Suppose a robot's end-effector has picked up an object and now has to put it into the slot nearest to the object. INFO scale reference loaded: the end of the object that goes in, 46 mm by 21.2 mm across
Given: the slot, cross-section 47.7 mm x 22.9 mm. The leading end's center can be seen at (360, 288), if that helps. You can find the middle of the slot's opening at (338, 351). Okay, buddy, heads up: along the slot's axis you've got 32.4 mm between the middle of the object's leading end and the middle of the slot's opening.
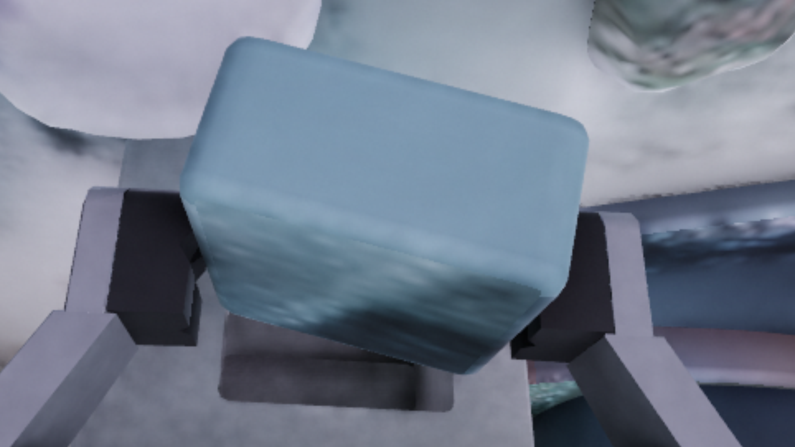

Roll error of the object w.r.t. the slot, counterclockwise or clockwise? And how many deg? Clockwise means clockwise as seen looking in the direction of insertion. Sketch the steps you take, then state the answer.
Across its leading end, its midline runs from (241, 256) to (480, 320)
Matched to the slot, that would run from (236, 283) to (483, 292)
So it's rolled about 13° clockwise
Answer: Clockwise, 13°
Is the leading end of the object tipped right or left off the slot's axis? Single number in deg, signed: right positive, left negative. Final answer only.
2
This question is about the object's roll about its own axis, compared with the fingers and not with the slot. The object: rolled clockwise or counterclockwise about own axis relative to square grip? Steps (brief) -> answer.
Across its leading end, its midline runs from (241, 256) to (480, 320)
Square in the fingers, that would run from (236, 283) to (483, 293)
So it's rolled about 13° clockwise
Answer: Clockwise
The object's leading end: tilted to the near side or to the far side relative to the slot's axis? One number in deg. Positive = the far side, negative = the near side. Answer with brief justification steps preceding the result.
If it were straight, the object would be seen about 25° from end-on
It's seen about 15° from end-on
Its rear end leans 25 - 15 = 10° to the near side, so its leading end points to the far side
Answer: 10
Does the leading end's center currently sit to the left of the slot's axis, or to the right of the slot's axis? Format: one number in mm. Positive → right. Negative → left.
-0.3
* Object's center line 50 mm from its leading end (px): (379, 186)
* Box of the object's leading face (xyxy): [223, 203, 492, 378]
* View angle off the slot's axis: 21°
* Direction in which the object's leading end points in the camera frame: [-0.06, 0.41, 0.91]
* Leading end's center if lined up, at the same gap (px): (362, 286)
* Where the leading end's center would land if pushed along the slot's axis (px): (337, 352)
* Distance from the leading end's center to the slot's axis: 0.5 mm
